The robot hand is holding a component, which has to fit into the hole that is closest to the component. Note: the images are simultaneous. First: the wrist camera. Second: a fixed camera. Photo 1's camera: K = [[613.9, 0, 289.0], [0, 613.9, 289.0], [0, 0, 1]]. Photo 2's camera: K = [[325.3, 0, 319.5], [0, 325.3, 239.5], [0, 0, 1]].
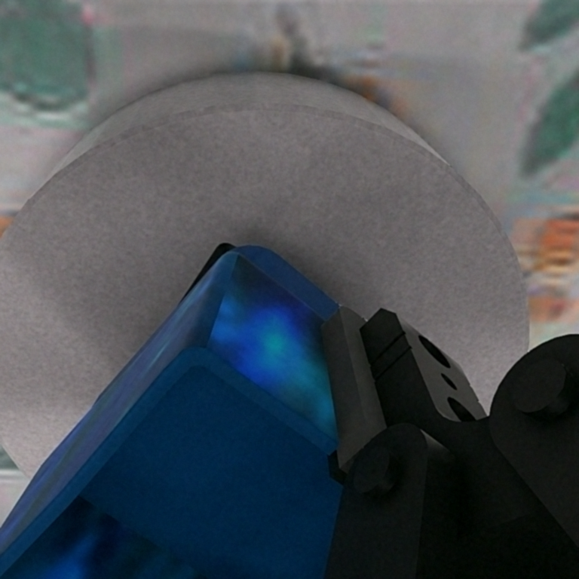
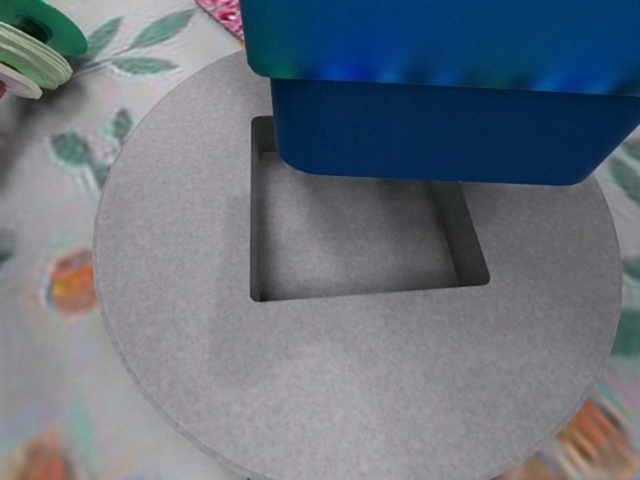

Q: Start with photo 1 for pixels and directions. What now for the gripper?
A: Swing the component's tail end 6° right and 7° farther from the camera, pivoting on its leading end. Roll it 7° counterclockwise, as seen from its tail end. Move the component 1.3 cm farther from the camera. Then push it straight in.
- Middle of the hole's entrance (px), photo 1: [261, 383]
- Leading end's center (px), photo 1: [264, 411]
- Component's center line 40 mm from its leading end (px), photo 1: [247, 552]
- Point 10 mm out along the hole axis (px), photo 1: [263, 407]
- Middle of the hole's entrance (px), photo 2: [357, 189]
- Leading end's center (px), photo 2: [415, 88]
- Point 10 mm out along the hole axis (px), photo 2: [362, 168]
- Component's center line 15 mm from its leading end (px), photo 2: [438, 11]
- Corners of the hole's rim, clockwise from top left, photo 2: [250, 115], [435, 107], [492, 284], [249, 303]
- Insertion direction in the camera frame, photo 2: [-0.02, 0.42, 0.91]
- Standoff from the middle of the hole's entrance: 2.8 cm
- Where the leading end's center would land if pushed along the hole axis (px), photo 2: [389, 165]
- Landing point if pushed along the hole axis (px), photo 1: [259, 341]
